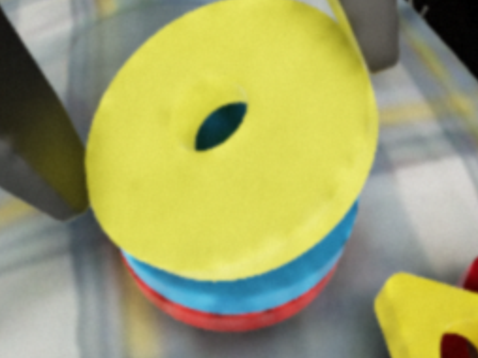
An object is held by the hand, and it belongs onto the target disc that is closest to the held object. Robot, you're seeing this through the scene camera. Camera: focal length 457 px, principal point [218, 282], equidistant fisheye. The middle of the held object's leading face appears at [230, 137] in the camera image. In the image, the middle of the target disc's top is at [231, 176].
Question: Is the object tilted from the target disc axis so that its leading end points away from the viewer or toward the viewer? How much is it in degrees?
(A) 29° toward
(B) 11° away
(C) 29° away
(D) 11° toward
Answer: B
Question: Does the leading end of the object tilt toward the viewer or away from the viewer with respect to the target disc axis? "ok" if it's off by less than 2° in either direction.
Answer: Away
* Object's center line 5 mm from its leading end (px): [215, 121]
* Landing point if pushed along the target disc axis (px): [232, 180]
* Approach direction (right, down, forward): [0.05, 0.41, 0.91]
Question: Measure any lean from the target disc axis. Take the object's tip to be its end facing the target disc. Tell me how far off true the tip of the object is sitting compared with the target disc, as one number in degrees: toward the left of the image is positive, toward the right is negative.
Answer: -24°
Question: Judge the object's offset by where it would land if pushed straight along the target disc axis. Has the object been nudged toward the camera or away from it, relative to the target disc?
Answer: Toward it
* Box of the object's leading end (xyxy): [114, 24, 378, 281]
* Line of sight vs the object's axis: 38°
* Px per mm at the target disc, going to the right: 5.9
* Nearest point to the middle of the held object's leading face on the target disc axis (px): [228, 134]
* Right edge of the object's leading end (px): [376, 102]
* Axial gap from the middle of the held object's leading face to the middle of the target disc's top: 10.8 mm
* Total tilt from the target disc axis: 26°
